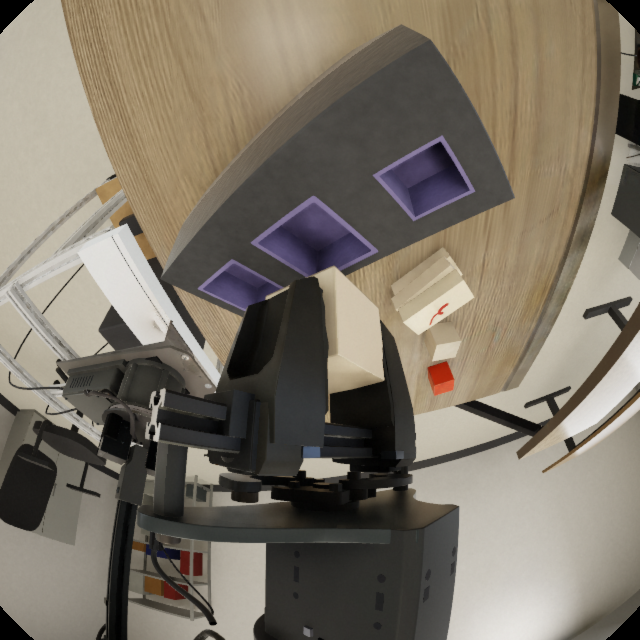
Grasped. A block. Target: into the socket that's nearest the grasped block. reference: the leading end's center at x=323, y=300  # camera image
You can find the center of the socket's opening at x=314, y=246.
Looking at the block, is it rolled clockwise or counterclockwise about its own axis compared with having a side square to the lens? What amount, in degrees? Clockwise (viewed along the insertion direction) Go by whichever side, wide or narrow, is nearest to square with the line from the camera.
Counterclockwise, 35°
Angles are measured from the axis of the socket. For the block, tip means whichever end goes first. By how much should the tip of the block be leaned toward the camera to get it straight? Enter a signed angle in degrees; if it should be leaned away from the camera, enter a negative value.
2°
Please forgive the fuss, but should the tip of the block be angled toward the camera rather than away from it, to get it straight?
Yes
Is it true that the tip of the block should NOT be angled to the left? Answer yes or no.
yes
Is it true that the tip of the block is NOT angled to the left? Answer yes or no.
no
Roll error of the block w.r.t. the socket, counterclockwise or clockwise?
Clockwise
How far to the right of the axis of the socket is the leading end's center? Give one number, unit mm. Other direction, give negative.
4.6
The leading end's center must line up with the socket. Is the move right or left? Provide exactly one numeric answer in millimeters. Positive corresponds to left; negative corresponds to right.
4.6
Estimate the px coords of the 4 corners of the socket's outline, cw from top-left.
x=257, y=243, x=313, y=201, x=372, y=250, x=315, y=279
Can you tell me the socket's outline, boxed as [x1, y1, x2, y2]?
[257, 201, 372, 279]
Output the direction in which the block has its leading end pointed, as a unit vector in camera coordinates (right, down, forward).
[-0.01, -0.87, 0.49]
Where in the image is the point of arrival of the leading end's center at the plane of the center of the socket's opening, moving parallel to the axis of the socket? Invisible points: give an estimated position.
x=326, y=246
